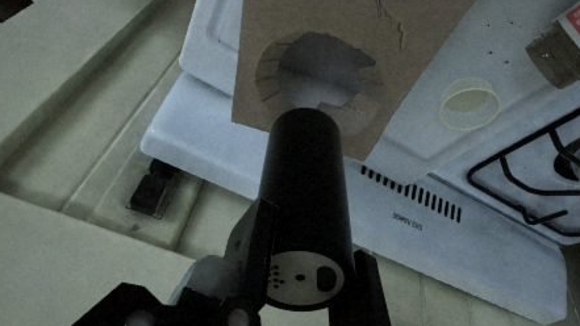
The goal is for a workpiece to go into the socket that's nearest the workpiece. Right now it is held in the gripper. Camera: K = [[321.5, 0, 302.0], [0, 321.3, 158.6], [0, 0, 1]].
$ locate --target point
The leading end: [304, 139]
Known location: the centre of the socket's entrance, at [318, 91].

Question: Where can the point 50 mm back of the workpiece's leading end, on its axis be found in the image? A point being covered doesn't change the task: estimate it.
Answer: [302, 197]
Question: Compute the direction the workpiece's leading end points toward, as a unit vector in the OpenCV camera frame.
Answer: [0.03, -0.56, 0.83]
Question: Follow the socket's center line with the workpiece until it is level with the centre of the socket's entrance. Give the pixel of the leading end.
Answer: [315, 94]
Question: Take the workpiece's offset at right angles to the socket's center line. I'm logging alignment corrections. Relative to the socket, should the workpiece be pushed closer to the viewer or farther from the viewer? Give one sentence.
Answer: It should be pushed closer to the viewer.
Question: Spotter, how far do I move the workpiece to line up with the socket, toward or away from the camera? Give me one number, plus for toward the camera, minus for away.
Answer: +3.1 mm
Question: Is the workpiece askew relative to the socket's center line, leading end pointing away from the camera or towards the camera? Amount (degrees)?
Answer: away, 18 degrees
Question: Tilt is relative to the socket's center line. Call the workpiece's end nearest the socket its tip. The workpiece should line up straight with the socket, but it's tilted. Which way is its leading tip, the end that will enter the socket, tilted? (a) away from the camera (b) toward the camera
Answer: a
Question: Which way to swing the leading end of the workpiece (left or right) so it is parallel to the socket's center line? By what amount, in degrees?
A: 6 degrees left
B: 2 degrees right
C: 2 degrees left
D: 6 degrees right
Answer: D
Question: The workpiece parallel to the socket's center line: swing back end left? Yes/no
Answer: yes
